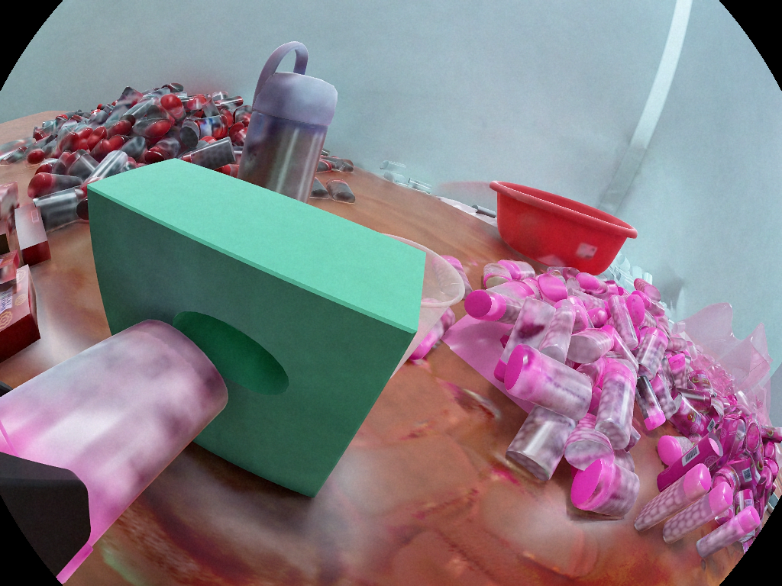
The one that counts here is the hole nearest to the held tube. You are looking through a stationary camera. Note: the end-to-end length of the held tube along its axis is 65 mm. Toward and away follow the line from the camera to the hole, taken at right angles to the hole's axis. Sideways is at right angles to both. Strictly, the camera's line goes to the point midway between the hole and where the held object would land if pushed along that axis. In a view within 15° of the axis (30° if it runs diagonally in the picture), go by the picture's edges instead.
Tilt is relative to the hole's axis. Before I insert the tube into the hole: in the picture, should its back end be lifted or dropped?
Dropped
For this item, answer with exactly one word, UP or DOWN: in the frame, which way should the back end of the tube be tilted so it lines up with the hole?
DOWN
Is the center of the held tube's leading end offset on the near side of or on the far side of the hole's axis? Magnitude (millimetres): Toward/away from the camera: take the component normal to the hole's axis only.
Far side, 11.0 mm
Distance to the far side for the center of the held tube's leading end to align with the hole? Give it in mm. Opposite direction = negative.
-11.0
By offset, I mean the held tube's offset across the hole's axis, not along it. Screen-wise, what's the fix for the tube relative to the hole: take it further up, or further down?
Take it further down on the screen.
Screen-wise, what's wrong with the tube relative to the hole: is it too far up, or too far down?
It's too far up on the screen.
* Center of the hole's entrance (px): [225, 352]
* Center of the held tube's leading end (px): [180, 359]
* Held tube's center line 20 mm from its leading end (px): [125, 397]
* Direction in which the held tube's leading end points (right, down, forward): [0.17, -0.28, 0.94]
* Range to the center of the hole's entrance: 8.0 cm
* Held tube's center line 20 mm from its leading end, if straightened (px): [135, 413]
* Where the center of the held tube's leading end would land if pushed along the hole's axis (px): [190, 348]
